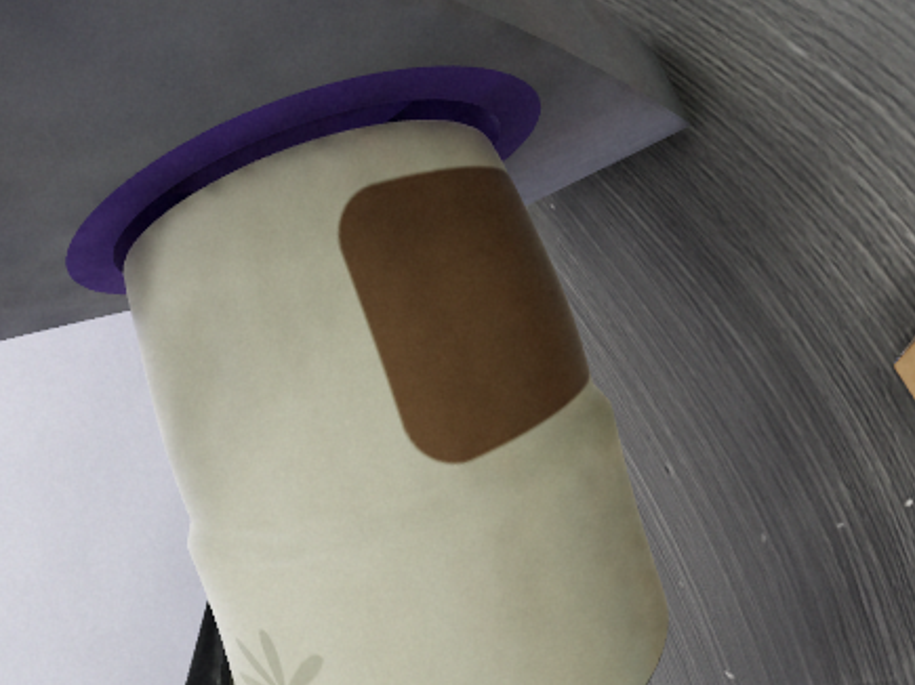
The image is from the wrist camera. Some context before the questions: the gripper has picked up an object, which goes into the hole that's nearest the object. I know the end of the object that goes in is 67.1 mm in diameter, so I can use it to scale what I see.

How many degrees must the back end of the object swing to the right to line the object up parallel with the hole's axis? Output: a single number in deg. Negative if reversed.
1
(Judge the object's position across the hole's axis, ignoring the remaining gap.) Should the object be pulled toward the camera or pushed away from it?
pushed
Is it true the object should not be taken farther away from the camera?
No
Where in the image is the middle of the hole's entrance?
(312,208)
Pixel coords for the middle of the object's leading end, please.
(310,207)
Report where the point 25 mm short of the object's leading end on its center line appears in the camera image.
(358,349)
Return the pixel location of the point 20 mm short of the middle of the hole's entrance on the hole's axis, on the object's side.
(351,314)
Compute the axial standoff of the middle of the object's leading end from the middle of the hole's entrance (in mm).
1.0
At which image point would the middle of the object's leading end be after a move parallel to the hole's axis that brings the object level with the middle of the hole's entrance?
(308,202)
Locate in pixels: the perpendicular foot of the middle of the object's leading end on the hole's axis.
(314,213)
